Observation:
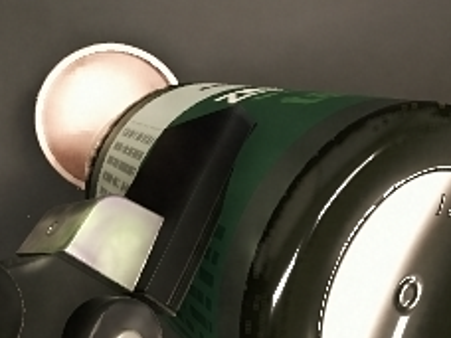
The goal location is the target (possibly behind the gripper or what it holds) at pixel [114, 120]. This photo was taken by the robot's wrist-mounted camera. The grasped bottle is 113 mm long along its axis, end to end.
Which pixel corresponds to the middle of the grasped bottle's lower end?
(152, 172)
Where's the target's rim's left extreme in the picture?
(41, 121)
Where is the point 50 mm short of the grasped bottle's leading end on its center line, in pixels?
(226, 207)
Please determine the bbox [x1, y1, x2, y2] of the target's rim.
[41, 50, 182, 189]
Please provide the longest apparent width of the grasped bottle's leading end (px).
138 px
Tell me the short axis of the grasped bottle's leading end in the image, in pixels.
125 px
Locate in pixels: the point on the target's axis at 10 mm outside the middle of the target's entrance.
(116, 121)
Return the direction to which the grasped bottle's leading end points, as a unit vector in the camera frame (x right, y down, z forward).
[-0.49, -0.19, 0.85]
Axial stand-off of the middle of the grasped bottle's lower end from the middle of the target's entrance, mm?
Hard to tell from nearly end-on: roughly 0 to 14 mm. A look from the side would settle it.
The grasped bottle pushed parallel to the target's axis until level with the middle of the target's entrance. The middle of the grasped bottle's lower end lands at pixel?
(149, 169)
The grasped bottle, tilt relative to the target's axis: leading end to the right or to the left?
left
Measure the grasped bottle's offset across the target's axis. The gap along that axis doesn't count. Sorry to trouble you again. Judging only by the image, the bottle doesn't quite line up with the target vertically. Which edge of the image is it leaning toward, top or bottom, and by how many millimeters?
Bottom, 18 mm
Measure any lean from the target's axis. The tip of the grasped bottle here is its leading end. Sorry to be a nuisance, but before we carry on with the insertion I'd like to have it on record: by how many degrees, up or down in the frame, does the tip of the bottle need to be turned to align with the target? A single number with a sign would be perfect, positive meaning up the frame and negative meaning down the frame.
-4°
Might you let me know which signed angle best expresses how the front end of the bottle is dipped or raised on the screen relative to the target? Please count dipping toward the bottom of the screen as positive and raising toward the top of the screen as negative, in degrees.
-4°
